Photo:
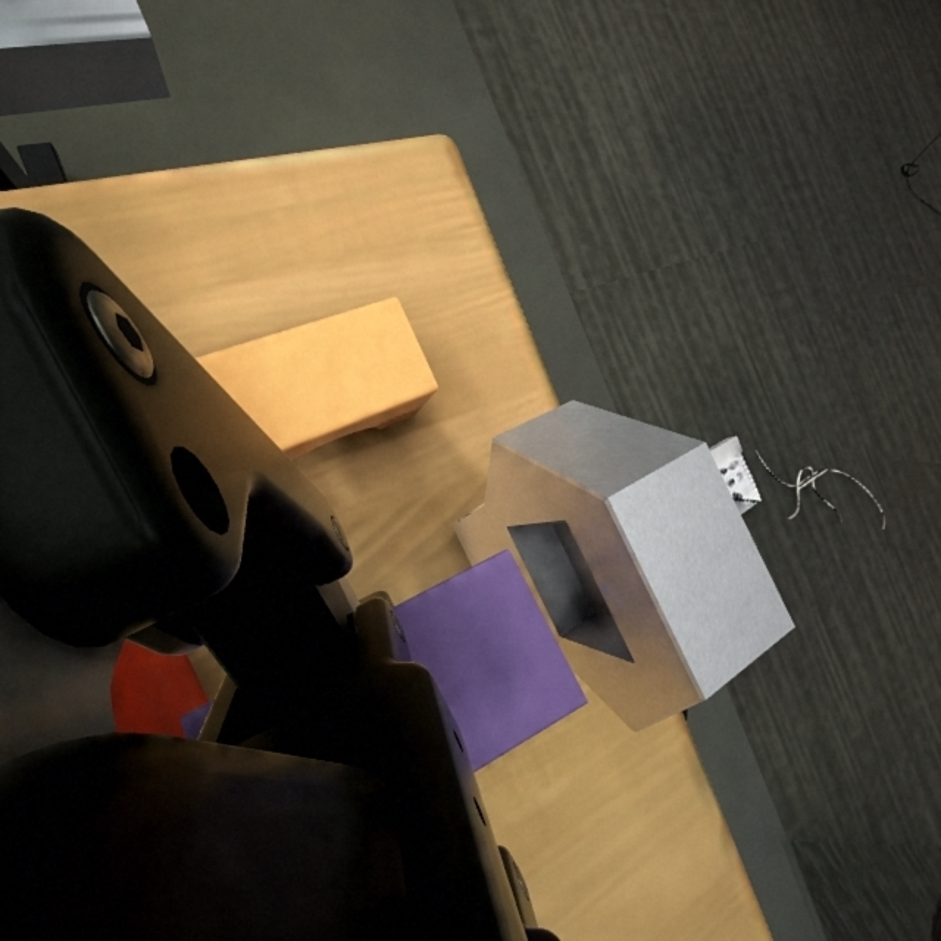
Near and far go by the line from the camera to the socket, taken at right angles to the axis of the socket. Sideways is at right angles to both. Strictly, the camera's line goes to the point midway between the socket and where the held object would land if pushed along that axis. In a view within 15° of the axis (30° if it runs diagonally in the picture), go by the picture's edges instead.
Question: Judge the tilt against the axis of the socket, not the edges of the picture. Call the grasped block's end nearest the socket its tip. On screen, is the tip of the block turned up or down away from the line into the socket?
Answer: down

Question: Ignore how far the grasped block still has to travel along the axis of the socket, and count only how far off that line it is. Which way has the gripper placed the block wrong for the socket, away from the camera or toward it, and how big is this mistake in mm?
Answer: Toward the camera, 2.9 mm.

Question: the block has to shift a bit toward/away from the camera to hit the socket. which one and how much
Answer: away, 2.9 mm

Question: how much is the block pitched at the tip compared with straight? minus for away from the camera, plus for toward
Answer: +7°

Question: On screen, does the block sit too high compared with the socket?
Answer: No

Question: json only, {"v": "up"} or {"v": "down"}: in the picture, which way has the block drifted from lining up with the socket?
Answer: {"v": "down"}
